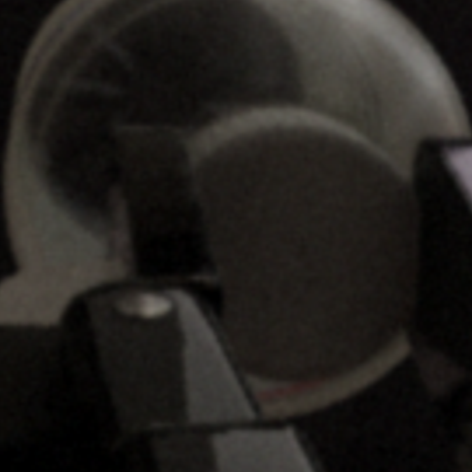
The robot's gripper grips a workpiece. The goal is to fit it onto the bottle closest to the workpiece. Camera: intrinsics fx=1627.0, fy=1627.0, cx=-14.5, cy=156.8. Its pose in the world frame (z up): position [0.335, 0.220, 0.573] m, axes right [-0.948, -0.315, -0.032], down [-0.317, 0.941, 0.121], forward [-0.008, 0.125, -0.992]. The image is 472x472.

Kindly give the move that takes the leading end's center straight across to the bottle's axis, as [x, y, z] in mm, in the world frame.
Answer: [-2.1, 0.8, 0.0]
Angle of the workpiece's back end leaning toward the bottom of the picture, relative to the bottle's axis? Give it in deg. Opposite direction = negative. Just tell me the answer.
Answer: 0
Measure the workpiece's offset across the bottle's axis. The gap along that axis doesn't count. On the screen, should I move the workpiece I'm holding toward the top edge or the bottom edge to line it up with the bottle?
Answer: bottom
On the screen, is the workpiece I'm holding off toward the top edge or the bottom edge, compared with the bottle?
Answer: top
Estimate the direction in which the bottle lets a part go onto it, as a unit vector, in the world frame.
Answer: [0.00, 0.00, -1.00]
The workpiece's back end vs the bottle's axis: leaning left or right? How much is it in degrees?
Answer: 1° right
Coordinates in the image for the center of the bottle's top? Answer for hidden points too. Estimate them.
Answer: (275, 227)
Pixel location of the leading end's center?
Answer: (277, 234)
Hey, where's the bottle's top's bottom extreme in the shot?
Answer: (272, 349)
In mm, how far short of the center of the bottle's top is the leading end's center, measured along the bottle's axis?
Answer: Hard to tell when looking along the axis: about 7 to 28 mm. A side view would settle it.
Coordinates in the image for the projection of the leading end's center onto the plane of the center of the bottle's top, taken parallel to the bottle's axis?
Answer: (260, 214)
